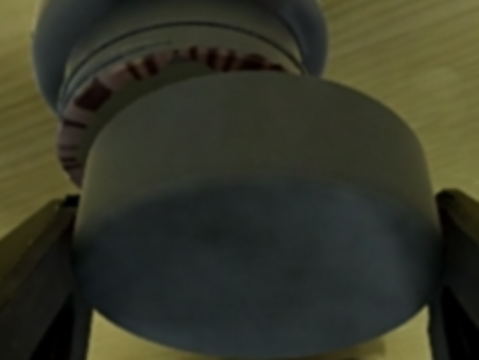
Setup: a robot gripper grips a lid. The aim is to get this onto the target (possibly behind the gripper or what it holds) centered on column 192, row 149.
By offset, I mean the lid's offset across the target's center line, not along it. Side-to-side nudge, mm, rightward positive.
-8.7 mm
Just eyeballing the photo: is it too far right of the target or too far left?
It's too far right.
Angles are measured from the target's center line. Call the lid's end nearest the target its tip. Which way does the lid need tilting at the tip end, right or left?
Left
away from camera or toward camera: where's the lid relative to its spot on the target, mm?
away from camera, 4.0 mm
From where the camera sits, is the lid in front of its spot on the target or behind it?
behind
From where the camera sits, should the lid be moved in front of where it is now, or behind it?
in front
